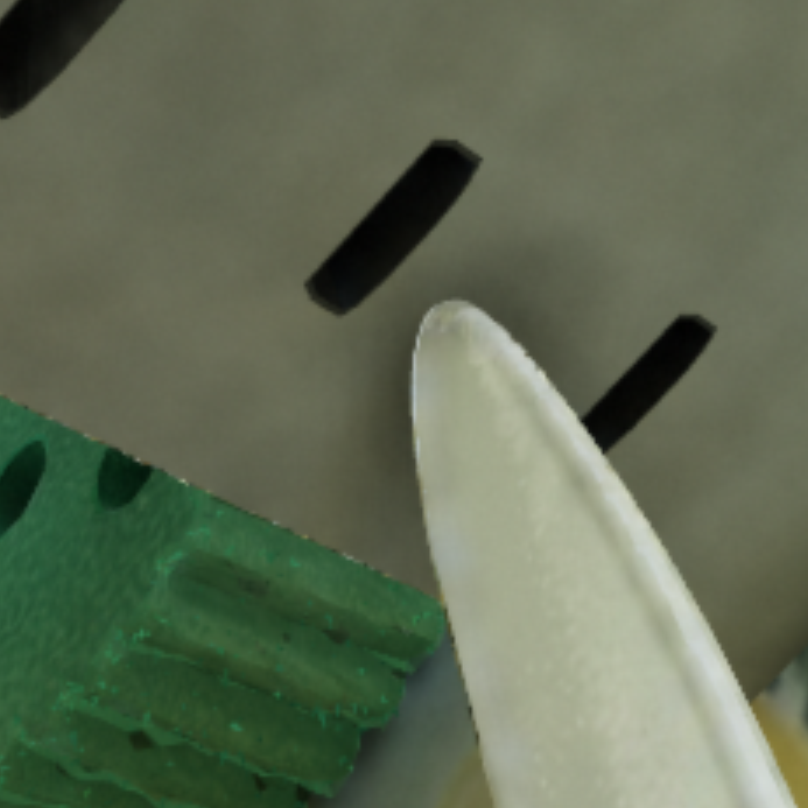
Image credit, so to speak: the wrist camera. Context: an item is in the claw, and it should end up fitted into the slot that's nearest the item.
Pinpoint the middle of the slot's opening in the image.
[394, 228]

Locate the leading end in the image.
[438, 310]

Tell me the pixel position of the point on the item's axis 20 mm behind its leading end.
[511, 496]

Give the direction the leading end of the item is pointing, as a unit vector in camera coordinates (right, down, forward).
[-0.32, -0.45, 0.84]

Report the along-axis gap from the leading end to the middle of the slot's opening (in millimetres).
2.5 mm

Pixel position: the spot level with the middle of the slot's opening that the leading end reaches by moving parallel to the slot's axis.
[430, 291]

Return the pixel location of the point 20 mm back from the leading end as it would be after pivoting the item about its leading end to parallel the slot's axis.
[516, 488]

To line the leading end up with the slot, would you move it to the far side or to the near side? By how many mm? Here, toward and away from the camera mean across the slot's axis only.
Near side, 6.6 mm

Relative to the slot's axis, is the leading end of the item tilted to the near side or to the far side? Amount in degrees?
Near side, 1°

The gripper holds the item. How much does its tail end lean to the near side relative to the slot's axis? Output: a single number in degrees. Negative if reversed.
-1

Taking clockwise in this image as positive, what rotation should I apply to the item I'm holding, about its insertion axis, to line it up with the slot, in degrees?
-6°
